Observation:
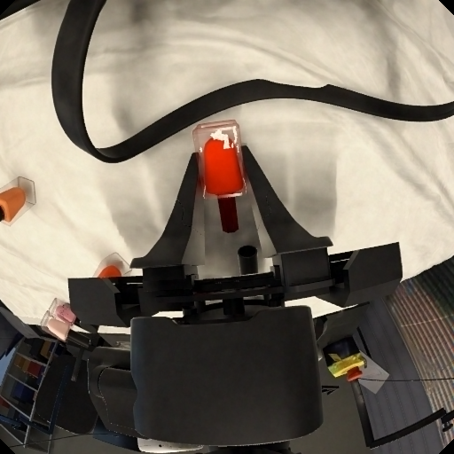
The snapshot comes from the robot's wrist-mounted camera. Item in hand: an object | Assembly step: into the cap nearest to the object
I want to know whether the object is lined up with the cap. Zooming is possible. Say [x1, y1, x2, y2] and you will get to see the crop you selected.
[140, 140, 290, 290]
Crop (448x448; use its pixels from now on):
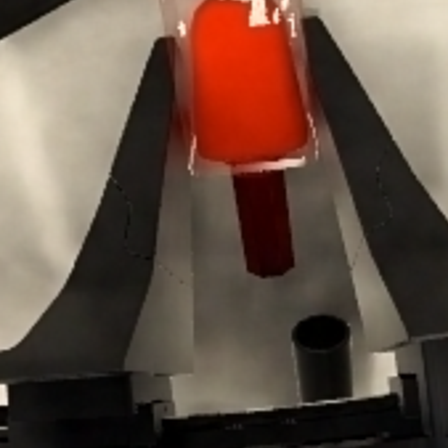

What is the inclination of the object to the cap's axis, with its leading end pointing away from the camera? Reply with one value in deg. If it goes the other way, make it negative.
1

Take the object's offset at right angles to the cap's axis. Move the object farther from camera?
Yes

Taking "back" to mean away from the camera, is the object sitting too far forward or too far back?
too far forward

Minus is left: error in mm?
-11.0 mm

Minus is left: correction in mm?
11.0 mm

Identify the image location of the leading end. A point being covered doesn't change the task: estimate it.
[270, 263]

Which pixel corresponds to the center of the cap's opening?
[320, 332]

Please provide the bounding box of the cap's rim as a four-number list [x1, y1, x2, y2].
[295, 316, 346, 349]

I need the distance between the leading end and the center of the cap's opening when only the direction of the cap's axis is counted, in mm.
27.0

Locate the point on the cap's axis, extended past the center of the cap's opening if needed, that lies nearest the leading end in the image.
[312, 251]

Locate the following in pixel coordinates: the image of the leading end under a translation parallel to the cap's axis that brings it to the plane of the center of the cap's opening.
[282, 343]
